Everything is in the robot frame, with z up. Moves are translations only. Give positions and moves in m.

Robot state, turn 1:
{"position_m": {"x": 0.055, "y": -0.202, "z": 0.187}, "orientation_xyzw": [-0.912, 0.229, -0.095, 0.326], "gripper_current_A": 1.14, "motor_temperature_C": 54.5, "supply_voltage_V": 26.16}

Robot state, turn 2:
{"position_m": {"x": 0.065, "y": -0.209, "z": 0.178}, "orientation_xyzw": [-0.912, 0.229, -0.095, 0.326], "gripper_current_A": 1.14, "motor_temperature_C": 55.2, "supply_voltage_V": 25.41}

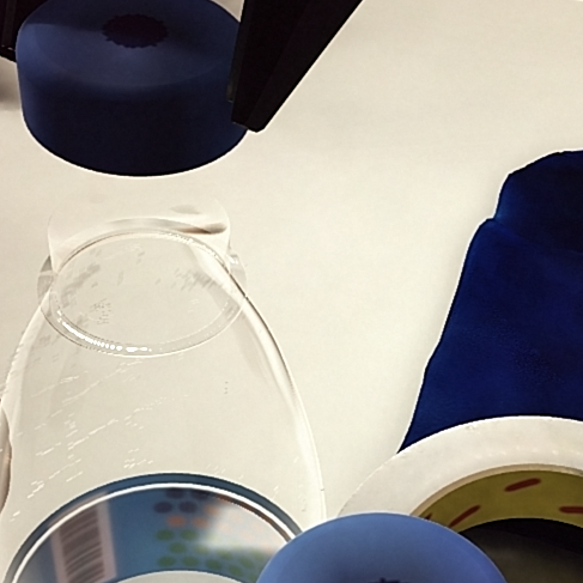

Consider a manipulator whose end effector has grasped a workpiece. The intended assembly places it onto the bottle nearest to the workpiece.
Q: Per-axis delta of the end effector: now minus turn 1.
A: {"x": 0.010, "y": -0.007, "z": -0.009}
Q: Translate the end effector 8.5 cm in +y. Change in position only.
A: {"x": 0.000, "y": 0.085, "z": 0.000}
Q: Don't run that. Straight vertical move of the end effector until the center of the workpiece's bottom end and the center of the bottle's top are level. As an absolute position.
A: {"x": 0.065, "y": -0.209, "z": 0.148}
